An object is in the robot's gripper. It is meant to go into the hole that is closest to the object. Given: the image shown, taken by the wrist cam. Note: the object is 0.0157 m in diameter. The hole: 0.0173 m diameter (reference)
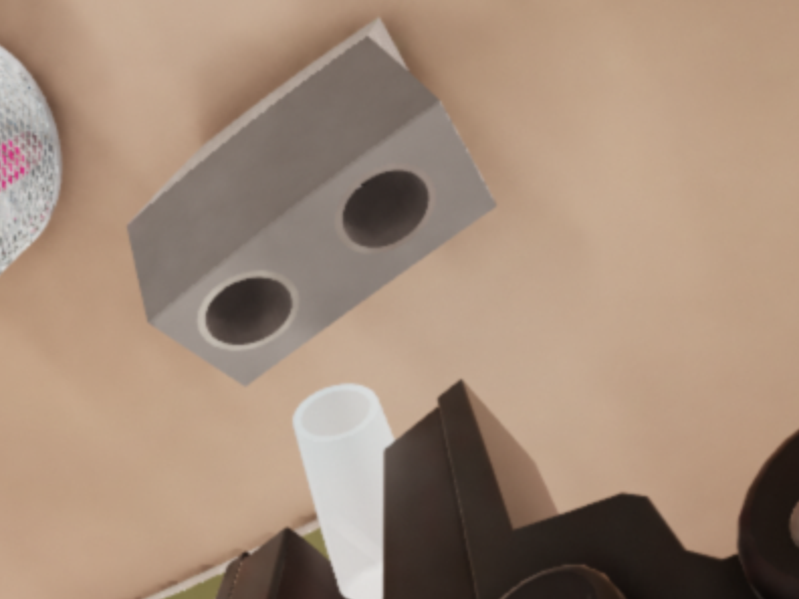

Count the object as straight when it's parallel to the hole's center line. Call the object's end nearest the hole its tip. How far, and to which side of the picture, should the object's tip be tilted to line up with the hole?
5° to the left
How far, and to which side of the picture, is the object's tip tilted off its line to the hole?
5° to the right
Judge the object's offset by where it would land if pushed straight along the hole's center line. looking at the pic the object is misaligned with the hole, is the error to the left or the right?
to the right
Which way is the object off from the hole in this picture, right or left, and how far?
Right, 7 mm
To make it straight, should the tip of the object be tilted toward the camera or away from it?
The tip should be tilted 3° toward the camera.
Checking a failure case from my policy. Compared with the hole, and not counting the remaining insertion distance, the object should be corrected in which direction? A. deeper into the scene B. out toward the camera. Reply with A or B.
B
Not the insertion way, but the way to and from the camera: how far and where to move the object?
5 mm closer to the camera
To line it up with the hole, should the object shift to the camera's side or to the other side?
the camera's side
